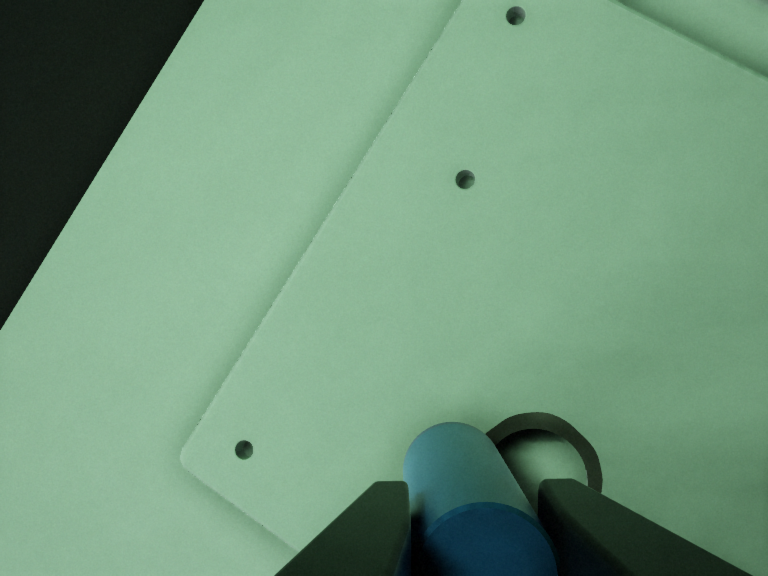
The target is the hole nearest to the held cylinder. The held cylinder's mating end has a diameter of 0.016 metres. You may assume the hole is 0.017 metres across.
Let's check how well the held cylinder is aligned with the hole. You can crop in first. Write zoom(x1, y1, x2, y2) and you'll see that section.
zoom(300, 196, 680, 576)
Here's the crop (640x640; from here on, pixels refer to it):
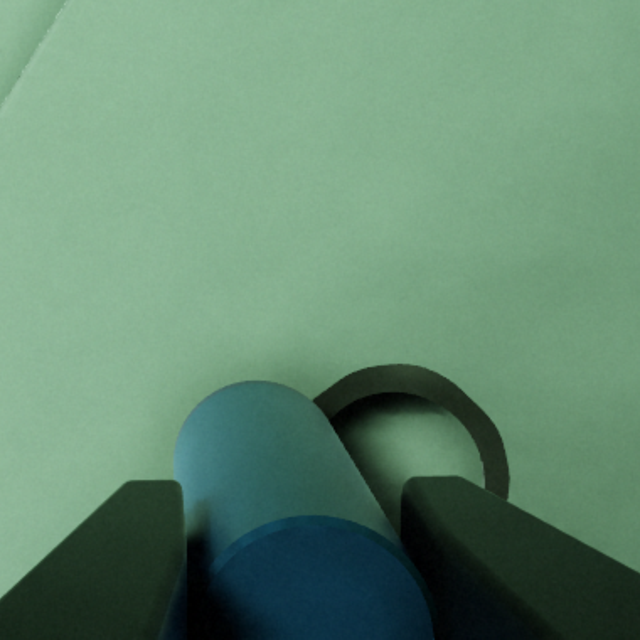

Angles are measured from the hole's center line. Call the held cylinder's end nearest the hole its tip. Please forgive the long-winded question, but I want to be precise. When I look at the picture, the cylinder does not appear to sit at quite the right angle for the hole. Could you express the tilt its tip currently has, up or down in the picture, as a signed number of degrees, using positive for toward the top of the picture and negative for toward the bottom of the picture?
+6.6°

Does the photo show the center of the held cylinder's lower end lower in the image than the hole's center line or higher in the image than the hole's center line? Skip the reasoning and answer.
Higher

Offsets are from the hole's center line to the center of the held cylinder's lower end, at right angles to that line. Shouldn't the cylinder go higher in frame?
No

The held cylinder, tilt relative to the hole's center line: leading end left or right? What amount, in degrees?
10.5° left

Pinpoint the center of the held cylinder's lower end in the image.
[256, 462]

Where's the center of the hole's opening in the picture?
[395, 480]

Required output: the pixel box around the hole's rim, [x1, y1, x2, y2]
[307, 391, 485, 569]

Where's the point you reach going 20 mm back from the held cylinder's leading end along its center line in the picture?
[273, 516]

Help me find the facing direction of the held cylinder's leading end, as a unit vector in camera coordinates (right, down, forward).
[0.01, -0.01, 1.00]

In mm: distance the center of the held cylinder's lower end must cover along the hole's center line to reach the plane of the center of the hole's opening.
Hard to tell from nearly end-on: probably 3 to 18 mm. A look from the side would settle it.

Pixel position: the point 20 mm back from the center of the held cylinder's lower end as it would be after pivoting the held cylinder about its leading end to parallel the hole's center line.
[228, 488]

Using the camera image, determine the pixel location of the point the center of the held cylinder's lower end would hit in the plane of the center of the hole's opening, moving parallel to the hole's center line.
[262, 456]
